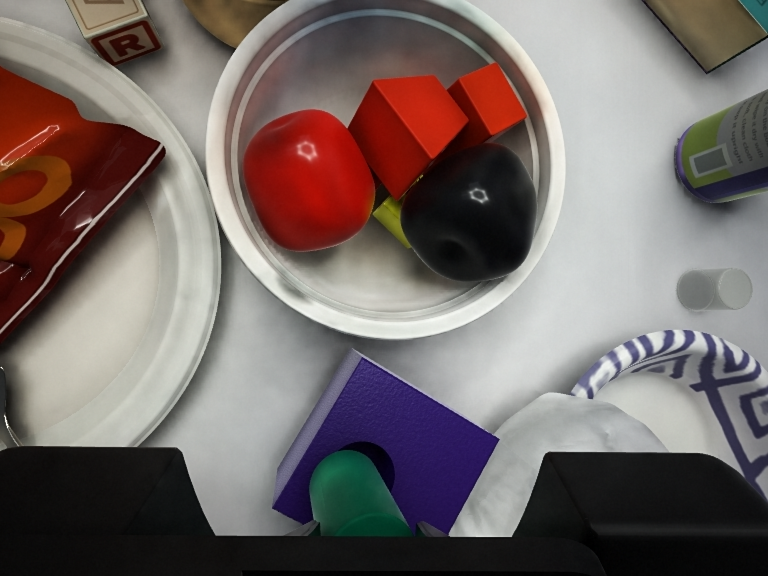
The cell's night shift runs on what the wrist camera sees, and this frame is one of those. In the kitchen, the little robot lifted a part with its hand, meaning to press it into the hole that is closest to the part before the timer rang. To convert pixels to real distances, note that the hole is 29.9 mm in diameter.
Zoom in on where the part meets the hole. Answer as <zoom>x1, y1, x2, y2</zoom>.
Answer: <zoom>230, 386, 420, 576</zoom>
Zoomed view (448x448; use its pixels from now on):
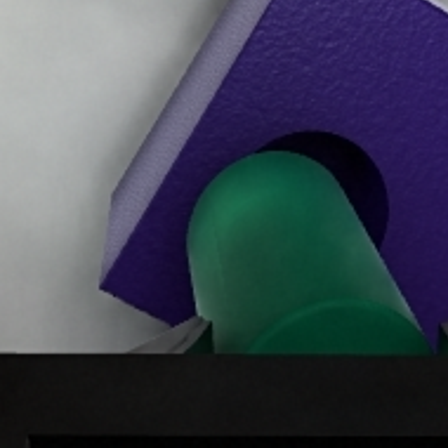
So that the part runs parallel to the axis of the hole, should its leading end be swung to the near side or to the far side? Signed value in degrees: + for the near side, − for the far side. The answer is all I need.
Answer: -2
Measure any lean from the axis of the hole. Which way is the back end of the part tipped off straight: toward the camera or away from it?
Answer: The back end is tipped away from the camera.
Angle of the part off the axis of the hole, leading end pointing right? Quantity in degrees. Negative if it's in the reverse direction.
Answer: -2
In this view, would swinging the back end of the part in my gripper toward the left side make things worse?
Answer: No
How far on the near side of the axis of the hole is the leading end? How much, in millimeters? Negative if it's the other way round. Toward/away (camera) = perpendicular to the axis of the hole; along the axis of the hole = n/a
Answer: 0.0
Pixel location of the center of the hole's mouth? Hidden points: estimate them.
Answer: [306, 215]
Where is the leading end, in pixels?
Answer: [269, 232]
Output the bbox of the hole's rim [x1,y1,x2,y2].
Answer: [223, 130, 388, 300]
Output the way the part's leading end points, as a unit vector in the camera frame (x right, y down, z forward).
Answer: [-0.22, 0.01, 0.98]
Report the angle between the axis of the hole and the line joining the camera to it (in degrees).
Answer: 21
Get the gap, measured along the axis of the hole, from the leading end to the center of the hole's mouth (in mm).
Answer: 1.5
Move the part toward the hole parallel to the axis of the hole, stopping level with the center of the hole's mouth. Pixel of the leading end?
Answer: [269, 229]
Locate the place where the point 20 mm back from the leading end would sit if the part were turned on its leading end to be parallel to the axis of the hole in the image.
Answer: [281, 280]
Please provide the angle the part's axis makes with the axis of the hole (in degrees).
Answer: 3
